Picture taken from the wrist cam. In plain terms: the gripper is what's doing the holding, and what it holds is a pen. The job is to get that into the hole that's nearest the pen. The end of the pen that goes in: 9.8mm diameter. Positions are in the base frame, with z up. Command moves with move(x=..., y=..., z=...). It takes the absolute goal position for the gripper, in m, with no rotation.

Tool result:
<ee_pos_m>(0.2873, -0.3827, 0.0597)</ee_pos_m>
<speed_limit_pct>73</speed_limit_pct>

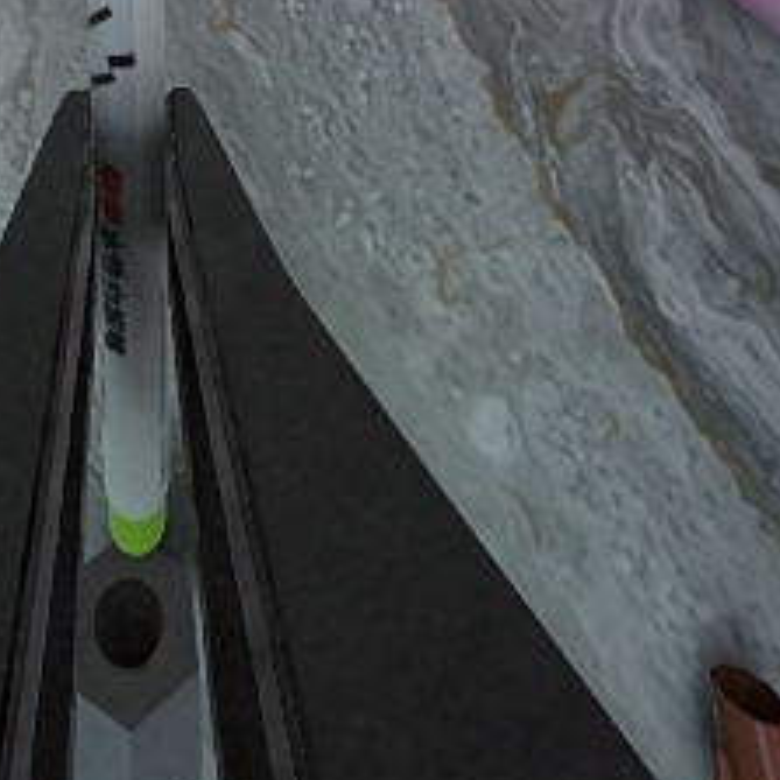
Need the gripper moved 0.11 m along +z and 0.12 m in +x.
move(x=0.4073, y=-0.3827, z=0.1697)
